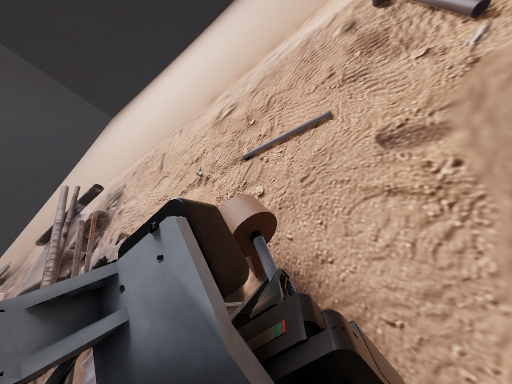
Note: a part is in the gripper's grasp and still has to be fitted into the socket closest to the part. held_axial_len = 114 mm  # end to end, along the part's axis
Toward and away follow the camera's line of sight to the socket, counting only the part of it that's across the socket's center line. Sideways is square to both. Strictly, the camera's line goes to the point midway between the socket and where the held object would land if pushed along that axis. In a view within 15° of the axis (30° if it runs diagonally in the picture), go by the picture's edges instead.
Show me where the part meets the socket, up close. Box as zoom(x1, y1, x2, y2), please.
zoom(220, 190, 320, 290)
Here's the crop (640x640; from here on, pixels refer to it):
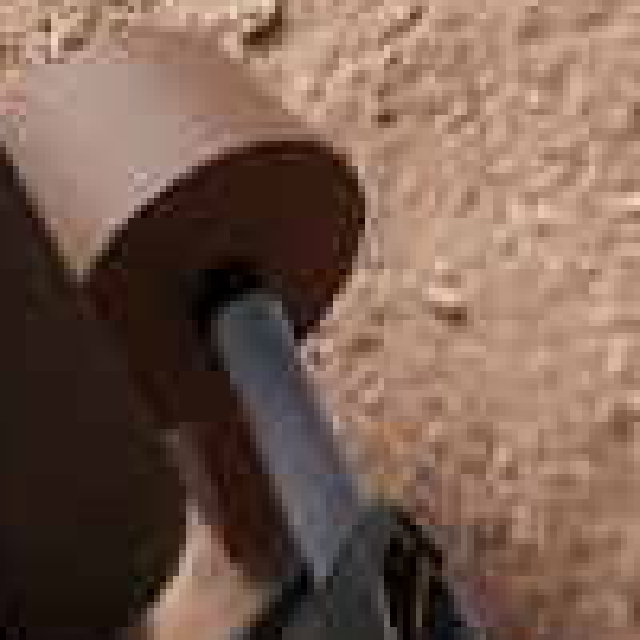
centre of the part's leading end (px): [245, 317]
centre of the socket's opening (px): [225, 293]
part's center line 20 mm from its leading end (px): [289, 421]
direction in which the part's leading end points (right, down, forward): [-0.35, -0.64, 0.69]
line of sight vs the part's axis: 61°
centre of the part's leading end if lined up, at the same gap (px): [245, 317]
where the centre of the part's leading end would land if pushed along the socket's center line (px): [225, 293]
